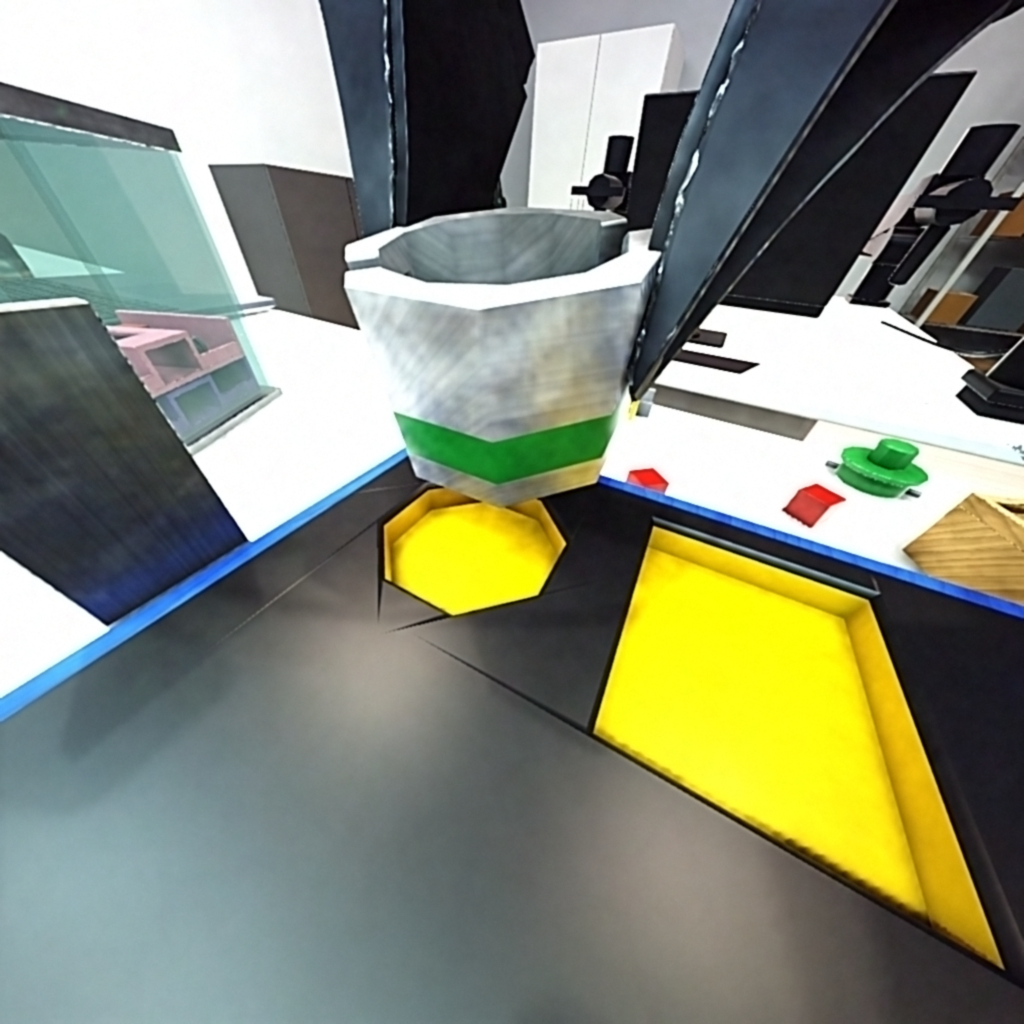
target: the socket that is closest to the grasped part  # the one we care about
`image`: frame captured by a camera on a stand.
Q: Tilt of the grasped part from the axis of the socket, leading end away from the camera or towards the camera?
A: away
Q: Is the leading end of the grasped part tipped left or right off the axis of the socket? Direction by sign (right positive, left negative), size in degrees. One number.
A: 6
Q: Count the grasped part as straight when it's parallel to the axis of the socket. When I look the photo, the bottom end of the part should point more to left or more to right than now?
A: left
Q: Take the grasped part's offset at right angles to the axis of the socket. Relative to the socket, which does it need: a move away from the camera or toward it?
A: toward
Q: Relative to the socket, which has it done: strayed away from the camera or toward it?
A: away
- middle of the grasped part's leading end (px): (512, 425)
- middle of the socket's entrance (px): (475, 529)
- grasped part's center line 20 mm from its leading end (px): (506, 320)
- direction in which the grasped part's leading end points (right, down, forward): [0.04, 0.62, 0.78]
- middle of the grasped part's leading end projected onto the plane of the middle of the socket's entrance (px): (506, 521)
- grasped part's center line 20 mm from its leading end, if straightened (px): (518, 313)
